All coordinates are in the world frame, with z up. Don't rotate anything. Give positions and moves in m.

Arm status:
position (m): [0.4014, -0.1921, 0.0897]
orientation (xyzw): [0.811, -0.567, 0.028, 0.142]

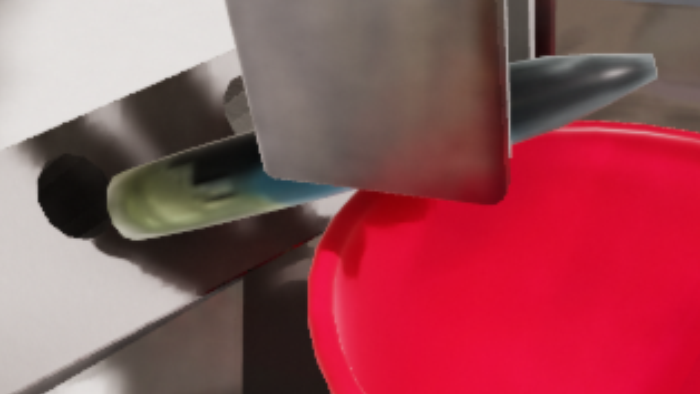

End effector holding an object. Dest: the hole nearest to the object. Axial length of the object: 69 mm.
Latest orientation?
[0.811, -0.567, 0.028, 0.142]

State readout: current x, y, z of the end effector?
[0.4014, -0.1921, 0.0897]
